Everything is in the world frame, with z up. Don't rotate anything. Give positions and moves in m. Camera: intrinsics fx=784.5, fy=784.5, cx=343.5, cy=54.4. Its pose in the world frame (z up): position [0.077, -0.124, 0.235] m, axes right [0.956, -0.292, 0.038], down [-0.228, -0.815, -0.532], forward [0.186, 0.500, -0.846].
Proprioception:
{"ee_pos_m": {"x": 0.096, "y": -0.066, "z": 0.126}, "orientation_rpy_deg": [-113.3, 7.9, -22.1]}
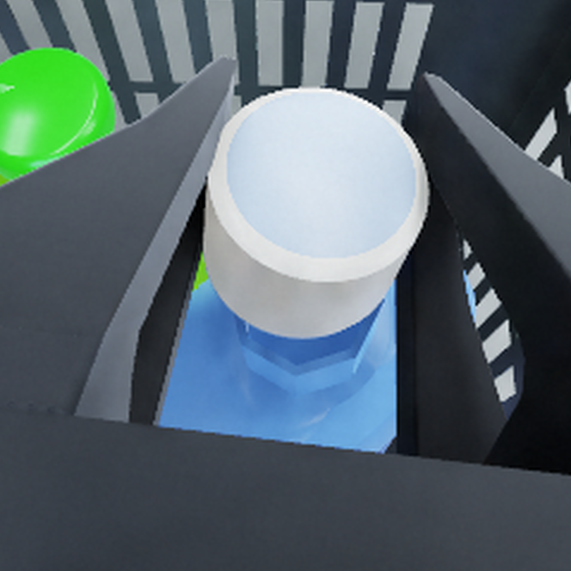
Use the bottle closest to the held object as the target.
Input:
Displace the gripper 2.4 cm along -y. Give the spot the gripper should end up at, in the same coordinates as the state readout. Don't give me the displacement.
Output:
{"x": 0.096, "y": -0.090, "z": 0.126}
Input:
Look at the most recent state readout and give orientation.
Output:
[-113.3, 7.9, -22.1]
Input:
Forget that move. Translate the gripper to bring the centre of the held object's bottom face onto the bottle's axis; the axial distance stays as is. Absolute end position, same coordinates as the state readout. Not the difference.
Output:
{"x": 0.095, "y": -0.072, "z": 0.126}
